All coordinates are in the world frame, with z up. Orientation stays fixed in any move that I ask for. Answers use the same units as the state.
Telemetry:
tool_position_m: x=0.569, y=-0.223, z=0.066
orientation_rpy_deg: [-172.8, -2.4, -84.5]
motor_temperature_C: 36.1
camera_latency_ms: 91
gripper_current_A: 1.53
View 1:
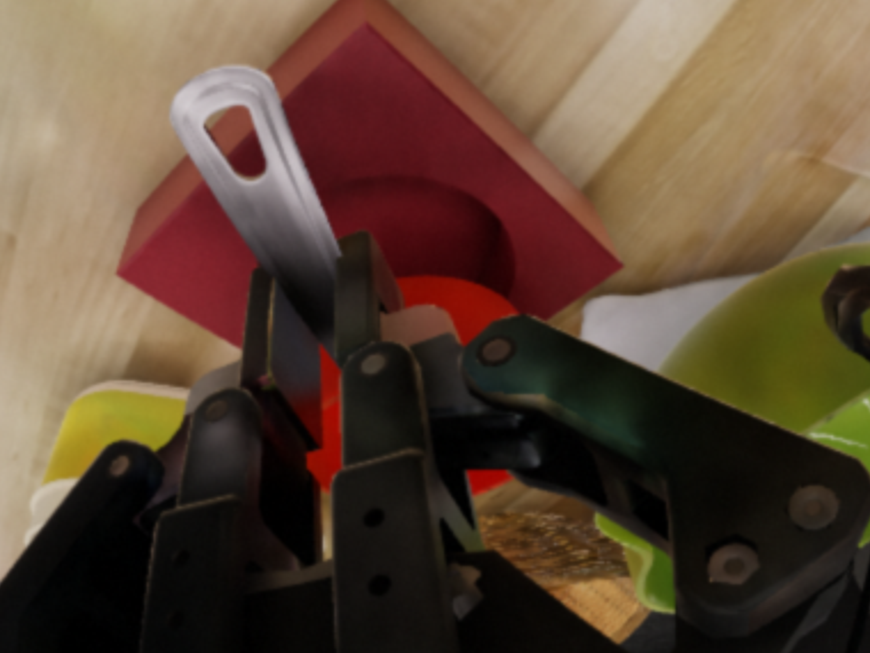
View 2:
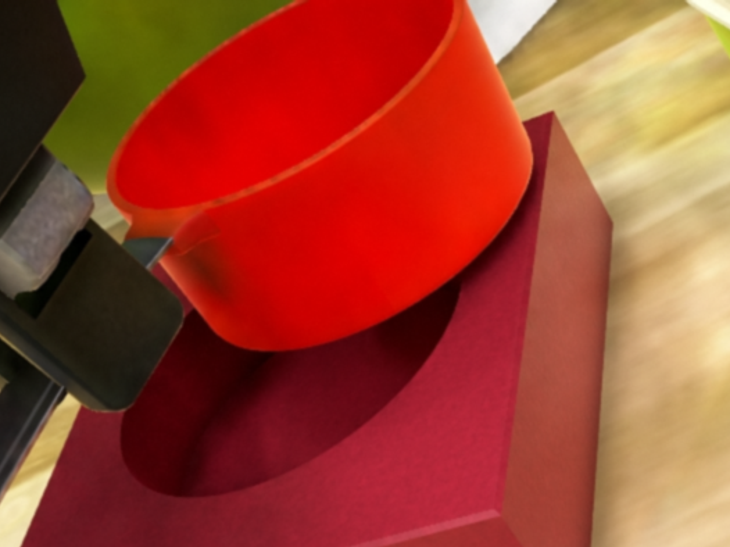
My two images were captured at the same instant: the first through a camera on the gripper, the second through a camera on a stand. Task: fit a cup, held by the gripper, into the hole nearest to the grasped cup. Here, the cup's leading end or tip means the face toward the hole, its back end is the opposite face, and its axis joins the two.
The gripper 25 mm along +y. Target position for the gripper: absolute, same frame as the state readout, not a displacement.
x=0.569, y=-0.198, z=0.066
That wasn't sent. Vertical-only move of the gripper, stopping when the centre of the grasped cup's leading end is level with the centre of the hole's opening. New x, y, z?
x=0.569, y=-0.223, z=0.063
